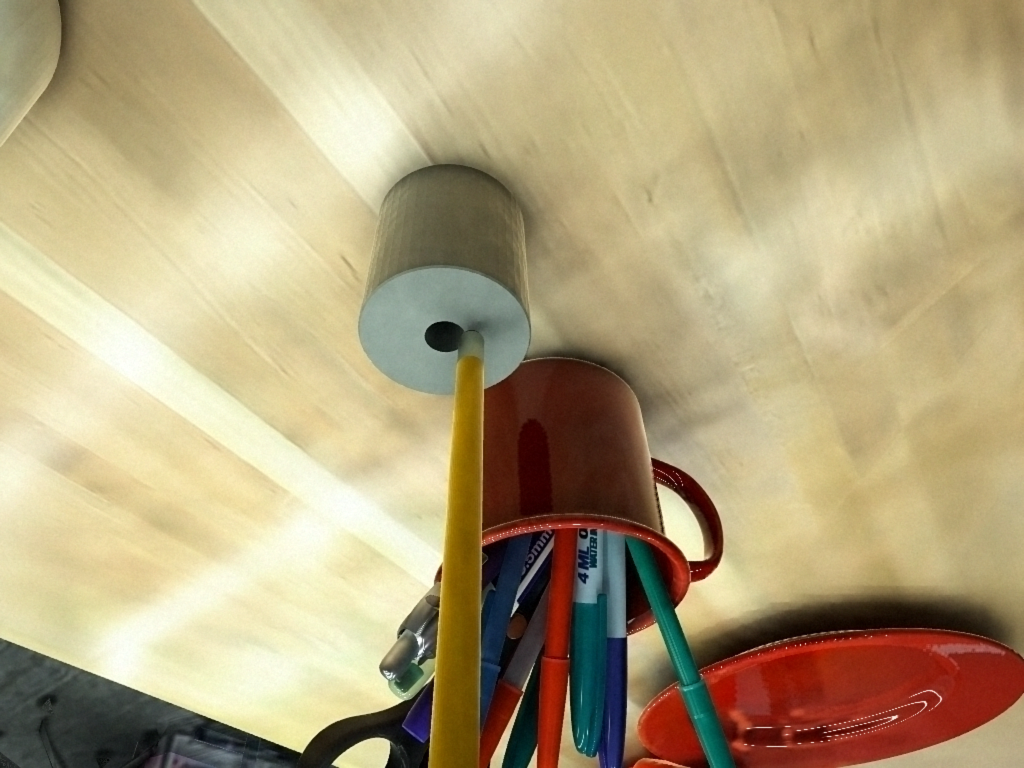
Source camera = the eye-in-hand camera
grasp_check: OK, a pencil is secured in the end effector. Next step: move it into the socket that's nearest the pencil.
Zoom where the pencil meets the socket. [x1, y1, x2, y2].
[410, 280, 550, 420]
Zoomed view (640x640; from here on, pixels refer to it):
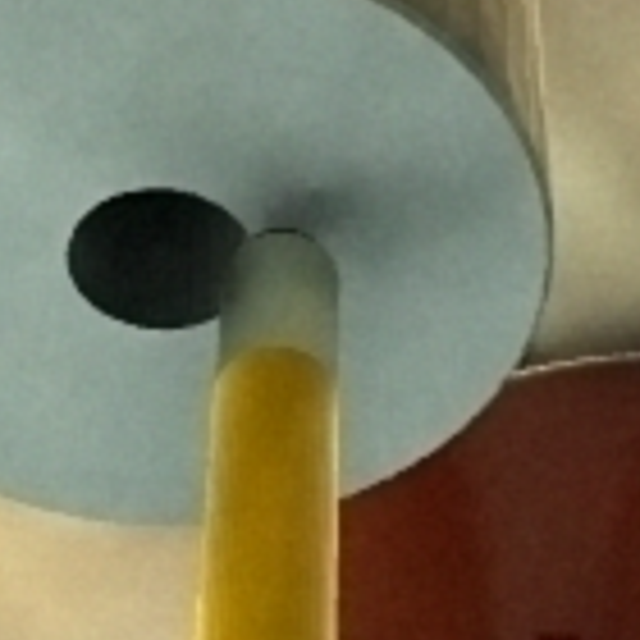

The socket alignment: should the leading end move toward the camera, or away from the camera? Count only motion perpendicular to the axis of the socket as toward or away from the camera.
Away

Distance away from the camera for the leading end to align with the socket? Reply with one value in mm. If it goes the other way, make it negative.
2.9

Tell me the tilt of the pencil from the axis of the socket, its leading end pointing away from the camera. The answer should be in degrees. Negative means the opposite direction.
11

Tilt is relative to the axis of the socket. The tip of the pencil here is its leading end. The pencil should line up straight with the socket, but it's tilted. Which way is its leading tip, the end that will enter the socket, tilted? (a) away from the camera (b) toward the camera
a

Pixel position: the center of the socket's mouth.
[161, 260]

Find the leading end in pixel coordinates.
[281, 266]

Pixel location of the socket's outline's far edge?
[160, 329]

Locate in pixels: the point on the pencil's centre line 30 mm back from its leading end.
[269, 549]

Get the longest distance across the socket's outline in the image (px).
190 px

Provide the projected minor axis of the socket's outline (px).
141 px

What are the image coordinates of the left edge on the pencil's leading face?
[231, 264]

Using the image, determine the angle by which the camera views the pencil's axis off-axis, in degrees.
30 deg

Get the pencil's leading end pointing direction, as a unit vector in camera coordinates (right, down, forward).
[-0.03, -0.56, 0.83]

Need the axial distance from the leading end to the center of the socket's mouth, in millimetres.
3.3 mm

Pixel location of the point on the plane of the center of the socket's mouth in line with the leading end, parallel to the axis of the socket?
[282, 230]

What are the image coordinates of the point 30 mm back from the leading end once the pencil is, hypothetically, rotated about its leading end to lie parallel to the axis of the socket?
[275, 632]
